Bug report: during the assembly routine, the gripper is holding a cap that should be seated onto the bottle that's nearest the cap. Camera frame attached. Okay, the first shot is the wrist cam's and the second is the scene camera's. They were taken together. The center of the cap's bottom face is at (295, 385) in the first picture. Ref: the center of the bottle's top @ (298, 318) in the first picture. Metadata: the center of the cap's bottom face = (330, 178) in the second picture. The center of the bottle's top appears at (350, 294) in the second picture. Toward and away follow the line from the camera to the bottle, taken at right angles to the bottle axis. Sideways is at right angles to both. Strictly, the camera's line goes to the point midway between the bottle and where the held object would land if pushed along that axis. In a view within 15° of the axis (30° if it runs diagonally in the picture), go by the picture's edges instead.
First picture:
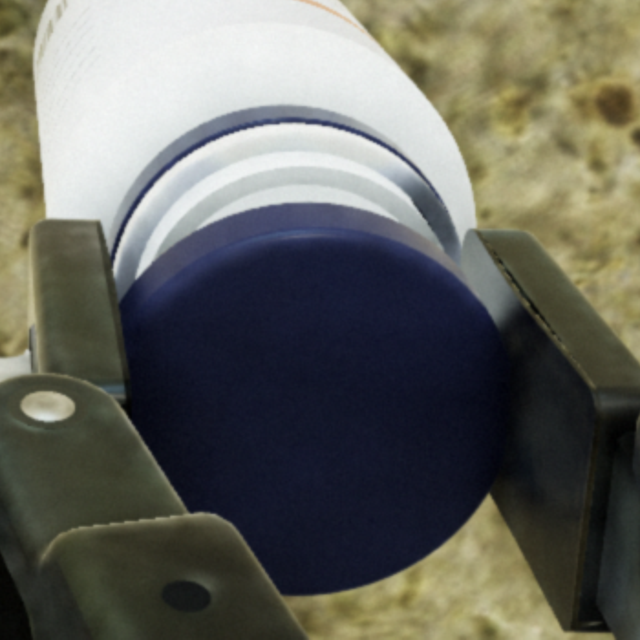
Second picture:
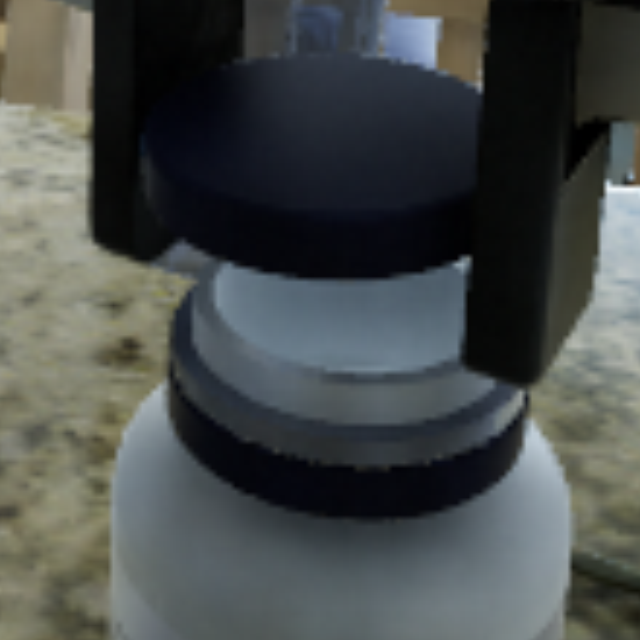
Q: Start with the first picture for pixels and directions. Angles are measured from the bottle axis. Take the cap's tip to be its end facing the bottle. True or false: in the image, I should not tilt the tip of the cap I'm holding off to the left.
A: False
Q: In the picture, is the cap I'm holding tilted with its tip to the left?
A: No
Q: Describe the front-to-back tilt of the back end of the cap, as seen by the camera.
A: Leaning away from the camera
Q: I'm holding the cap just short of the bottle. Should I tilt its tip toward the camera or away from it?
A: Away from the camera.
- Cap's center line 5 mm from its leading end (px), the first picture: (305, 414)
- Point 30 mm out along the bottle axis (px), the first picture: (362, 466)
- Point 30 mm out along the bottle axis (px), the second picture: (366, 22)
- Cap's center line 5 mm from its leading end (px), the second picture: (330, 134)
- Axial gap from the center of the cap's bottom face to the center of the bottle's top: 13 mm
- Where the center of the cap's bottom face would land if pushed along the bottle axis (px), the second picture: (323, 292)
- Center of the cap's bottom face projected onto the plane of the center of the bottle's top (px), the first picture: (272, 327)
